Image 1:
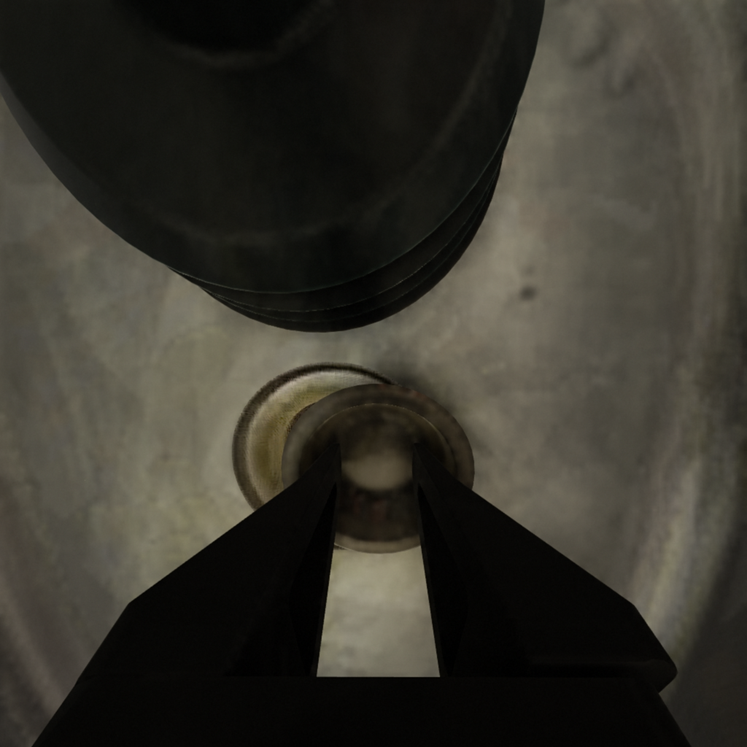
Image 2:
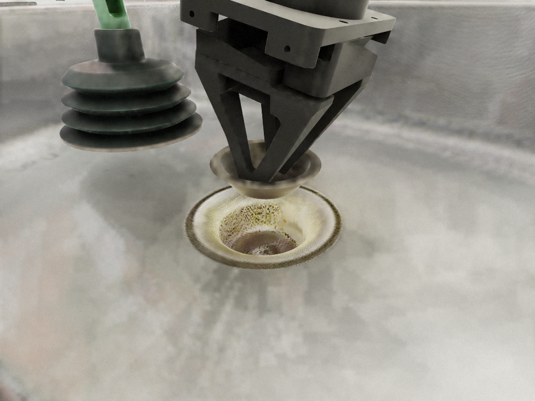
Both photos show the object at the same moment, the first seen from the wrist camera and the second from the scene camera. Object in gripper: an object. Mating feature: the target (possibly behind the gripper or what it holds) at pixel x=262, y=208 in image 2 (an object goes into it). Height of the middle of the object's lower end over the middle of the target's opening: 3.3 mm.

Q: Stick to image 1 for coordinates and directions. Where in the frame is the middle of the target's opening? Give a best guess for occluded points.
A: (328, 472)
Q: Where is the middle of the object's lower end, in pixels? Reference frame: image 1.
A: (377, 451)
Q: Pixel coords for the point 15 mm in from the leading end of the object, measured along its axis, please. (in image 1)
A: (377, 473)
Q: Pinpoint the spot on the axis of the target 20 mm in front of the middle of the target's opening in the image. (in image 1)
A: (318, 502)
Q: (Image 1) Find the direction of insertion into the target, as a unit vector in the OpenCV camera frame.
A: [0.02, -0.22, 0.98]
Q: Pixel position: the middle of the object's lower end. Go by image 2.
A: (265, 184)
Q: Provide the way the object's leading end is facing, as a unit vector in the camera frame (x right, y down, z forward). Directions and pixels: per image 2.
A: [-0.01, 0.84, 0.54]
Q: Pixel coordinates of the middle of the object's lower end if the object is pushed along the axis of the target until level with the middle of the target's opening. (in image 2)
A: (265, 188)
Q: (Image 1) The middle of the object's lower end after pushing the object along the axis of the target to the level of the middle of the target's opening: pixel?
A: (377, 448)
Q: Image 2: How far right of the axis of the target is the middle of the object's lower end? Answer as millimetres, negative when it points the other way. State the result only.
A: 2.2
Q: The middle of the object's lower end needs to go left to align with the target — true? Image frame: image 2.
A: yes
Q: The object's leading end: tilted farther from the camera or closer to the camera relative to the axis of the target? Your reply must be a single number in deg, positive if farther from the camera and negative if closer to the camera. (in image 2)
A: 1
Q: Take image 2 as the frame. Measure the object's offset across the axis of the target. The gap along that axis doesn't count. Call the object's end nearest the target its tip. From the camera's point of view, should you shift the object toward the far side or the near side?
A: The near side
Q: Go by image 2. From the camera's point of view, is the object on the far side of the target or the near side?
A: The far side
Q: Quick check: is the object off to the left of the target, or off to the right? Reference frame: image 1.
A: It's off to the right.
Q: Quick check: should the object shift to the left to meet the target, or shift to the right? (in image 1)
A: It should shift to the left.
